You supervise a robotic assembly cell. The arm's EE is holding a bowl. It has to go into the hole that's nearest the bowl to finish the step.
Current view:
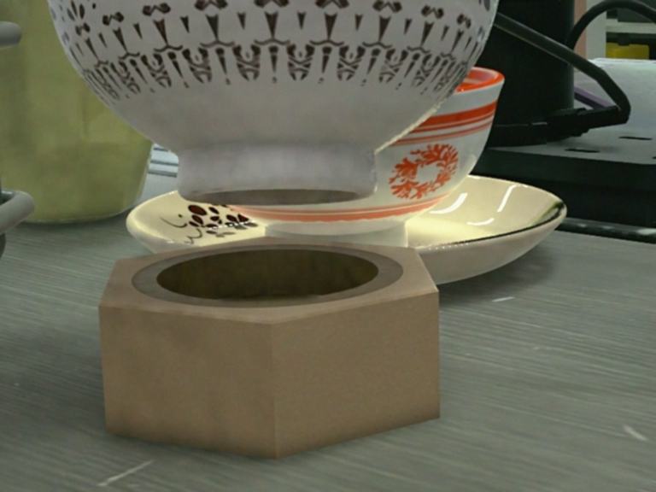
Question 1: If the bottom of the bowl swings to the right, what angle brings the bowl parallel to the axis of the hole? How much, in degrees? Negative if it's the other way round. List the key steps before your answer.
Bottom at (277,198)
30 mm back along its center line: (275,75)
If it were straight, that would be at (272,74)
The difference has a component of 3.2 px to the right
At about 4.15 px/mm, that's 3.2 / 4.15 = 0.8 mm
Its top leans asin(0.8 / 30) = 2° that way, so its bottom points to the left
=> 2

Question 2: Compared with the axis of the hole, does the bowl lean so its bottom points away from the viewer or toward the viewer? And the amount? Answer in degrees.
15° toward
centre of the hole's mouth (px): (267,273)
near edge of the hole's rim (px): (268,300)
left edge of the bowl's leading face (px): (178,199)
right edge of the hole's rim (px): (378,269)
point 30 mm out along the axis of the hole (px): (263,153)
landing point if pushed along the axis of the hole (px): (280,275)
